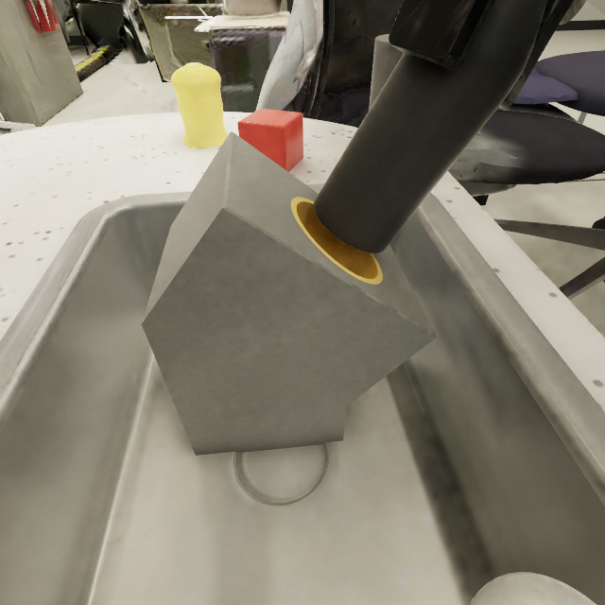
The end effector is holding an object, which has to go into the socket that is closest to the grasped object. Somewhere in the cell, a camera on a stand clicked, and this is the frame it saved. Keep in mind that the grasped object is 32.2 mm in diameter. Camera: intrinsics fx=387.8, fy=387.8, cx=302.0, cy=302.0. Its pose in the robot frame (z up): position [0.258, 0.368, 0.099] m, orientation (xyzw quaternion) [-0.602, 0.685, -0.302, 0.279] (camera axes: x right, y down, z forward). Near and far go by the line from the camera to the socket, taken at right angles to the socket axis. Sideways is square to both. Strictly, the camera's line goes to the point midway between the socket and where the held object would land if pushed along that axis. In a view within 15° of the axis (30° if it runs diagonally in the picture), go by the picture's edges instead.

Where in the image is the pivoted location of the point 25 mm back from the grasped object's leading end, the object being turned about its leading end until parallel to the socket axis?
[397, 173]
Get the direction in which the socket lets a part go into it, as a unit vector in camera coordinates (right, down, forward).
[-0.62, 0.64, 0.46]
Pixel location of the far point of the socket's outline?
[348, 228]
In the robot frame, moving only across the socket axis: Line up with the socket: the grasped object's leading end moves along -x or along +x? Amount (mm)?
9.7 mm -x
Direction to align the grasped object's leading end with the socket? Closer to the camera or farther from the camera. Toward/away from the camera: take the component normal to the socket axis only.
closer
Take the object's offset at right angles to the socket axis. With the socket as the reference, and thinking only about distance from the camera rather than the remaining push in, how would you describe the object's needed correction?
Closer to the camera
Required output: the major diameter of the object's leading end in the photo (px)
85
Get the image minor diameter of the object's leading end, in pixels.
33
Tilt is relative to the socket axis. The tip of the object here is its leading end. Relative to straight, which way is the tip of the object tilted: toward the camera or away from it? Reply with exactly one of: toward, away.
away
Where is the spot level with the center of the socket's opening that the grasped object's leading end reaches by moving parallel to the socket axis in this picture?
[343, 231]
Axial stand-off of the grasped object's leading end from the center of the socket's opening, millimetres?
3.1 mm
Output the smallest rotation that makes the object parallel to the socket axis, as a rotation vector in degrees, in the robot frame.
[10, 2, 2]
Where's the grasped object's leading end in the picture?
[349, 226]
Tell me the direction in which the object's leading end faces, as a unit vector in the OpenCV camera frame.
[-0.47, 0.67, 0.58]
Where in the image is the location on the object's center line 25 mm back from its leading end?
[388, 168]
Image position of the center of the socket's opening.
[338, 239]
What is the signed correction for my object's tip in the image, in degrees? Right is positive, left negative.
-7°
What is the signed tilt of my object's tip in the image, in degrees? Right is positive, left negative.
7°
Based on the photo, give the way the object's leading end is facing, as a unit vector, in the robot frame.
[0.05, 0.49, -0.87]
